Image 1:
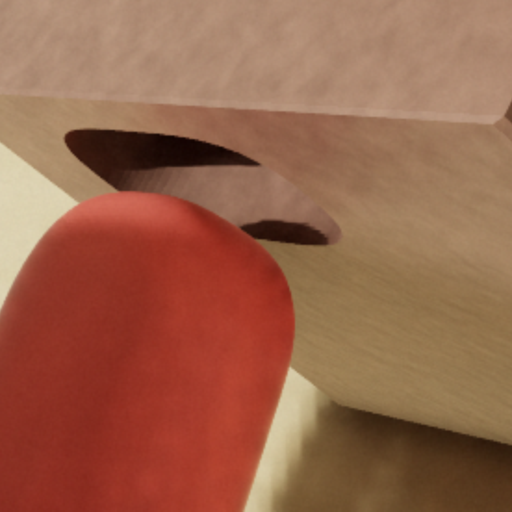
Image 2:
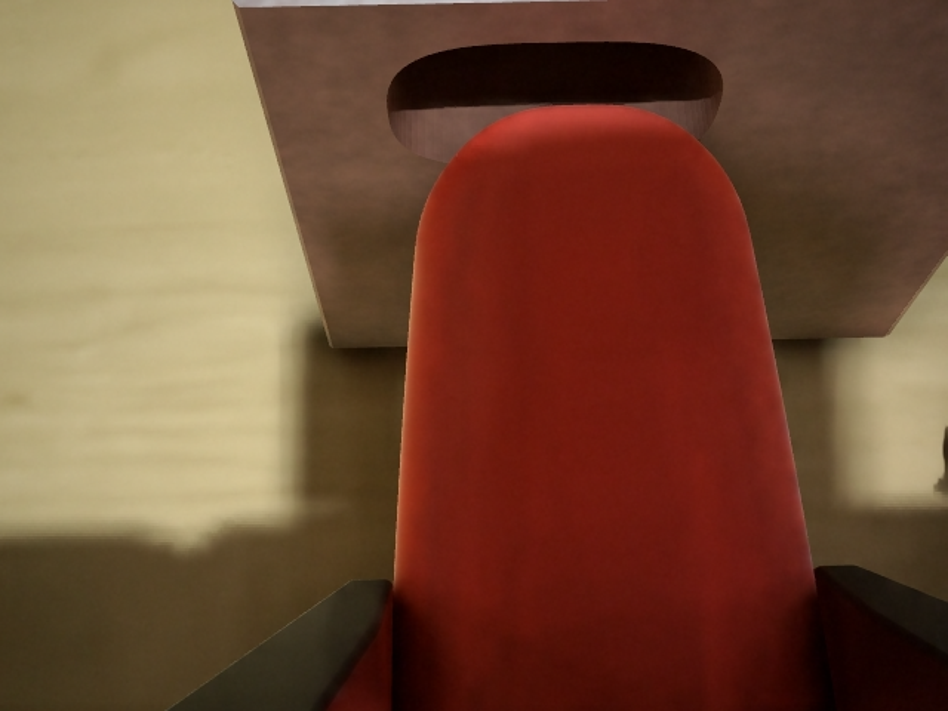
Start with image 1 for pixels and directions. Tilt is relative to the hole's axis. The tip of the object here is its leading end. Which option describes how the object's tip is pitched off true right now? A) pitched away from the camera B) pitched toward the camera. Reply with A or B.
B
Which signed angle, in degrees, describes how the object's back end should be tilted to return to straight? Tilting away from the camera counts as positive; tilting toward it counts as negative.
-4°
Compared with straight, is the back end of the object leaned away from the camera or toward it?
Away from the camera
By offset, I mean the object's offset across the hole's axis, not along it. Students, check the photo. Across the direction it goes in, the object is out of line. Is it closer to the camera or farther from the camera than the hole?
Closer
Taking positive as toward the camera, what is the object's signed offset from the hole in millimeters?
+2 mm
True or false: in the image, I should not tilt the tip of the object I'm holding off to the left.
True
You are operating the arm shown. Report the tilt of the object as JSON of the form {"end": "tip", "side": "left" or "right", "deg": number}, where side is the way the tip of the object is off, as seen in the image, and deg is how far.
{"end": "tip", "side": "left", "deg": 6}
